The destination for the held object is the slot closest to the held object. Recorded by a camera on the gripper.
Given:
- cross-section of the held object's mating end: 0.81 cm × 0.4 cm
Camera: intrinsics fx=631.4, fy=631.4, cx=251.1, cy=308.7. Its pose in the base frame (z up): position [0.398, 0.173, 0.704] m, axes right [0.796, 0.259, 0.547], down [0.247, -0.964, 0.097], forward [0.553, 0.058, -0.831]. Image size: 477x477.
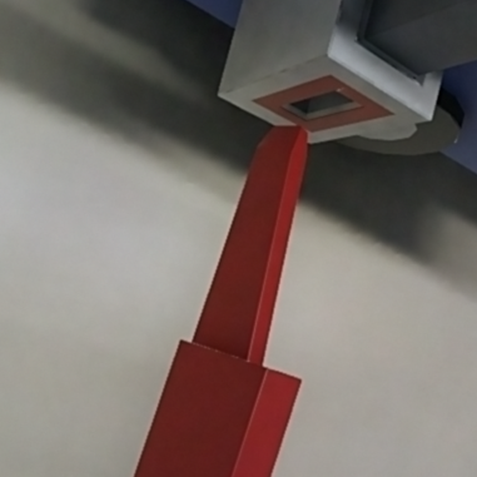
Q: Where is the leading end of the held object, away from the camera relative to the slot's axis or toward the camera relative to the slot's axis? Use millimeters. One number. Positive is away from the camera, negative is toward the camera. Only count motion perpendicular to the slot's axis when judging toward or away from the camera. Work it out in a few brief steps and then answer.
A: Leading end at (290, 128), slot at (320, 106)
Gap along the axis ≈ 5.8 mm
Pushed straight in, it lands at (300, 93)
Its miss has a component of 6.6 px toward the camera
Scale that way ≈ 2.43 px/mm
Offset = 6.6 / 2.43 = 2.7 mm
Final answer: -2.7
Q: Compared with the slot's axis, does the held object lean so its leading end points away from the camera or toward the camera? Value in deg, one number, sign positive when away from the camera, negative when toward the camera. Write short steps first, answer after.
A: If it were straight, the held object would be seen about 71° from end-on
It's seen about 69° from end-on
Its tail end leans 71 - 69 = 2° toward the camera, so its leading end points away from the camera
Final answer: 2
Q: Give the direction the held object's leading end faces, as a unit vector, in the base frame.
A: [0.06, 1.00, 0.01]
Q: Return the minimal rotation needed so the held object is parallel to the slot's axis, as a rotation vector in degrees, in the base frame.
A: [0, 0, 3]
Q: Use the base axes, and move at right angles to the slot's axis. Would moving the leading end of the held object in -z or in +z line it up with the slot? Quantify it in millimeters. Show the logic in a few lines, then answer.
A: Move right ≈ 3.7 mm, along [0.83, -0.01, 0.55]
Move away from the camera ≈ 2.7 mm, along [0.55, 0.01, -0.83]
z: 3.7 × 0.55 + 2.7 × -0.83 = -0.2 mm
Final answer: 0.2 mm -z
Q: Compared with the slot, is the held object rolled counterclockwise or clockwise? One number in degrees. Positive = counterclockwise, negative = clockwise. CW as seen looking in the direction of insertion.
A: -16
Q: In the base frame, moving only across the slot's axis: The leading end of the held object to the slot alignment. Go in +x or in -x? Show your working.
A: Move right ≈ 3.7 mm, along [0.83, -0.01, 0.55]
Move away from the camera ≈ 2.7 mm, along [0.55, 0.01, -0.83]
x: 3.7 × 0.83 + 2.7 × 0.55 = 4.6 mm
Final answer: +x
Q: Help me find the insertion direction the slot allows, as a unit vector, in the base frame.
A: [0.00, 1.00, 0.01]
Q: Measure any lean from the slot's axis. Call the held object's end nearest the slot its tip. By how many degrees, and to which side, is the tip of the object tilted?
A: 3° to the right
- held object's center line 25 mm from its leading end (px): (240, 277)
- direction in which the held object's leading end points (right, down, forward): [0.31, -0.95, 0.08]
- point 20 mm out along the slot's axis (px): (288, 223)
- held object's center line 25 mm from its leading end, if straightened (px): (248, 279)
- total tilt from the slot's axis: 3 deg
